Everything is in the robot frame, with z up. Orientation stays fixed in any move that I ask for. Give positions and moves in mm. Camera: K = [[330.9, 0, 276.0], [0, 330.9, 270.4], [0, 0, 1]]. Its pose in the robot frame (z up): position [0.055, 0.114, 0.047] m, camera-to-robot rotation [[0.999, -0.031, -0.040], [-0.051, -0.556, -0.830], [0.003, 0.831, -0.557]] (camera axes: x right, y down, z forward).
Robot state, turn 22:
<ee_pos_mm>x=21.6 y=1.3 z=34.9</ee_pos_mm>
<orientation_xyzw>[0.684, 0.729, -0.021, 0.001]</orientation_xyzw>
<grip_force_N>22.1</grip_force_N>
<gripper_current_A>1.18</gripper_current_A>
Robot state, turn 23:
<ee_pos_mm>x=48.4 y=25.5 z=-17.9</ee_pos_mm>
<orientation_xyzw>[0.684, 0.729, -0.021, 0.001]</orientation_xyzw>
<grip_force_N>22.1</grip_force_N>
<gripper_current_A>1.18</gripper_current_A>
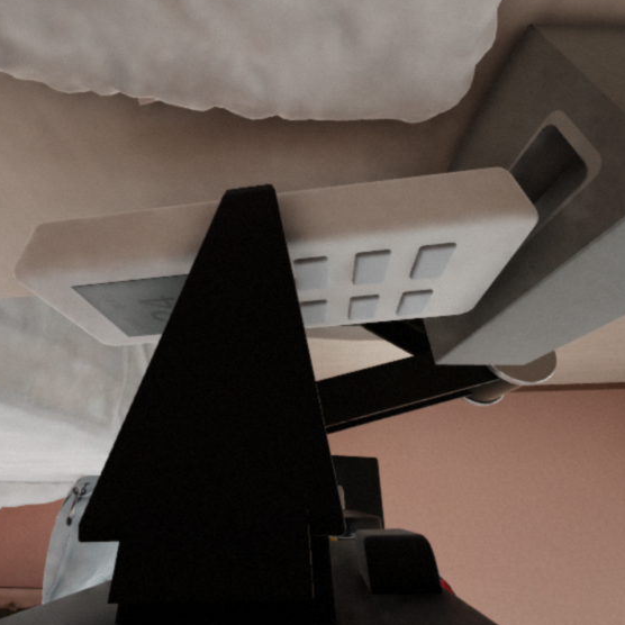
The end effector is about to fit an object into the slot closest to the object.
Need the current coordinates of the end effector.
x=48.4 y=25.5 z=-17.9
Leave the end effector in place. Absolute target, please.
x=48.4 y=25.5 z=-17.9
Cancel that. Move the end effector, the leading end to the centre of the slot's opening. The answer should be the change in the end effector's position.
x=4.3 y=5.0 z=-7.6
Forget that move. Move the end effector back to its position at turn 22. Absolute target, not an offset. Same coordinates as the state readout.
x=21.6 y=1.3 z=34.9
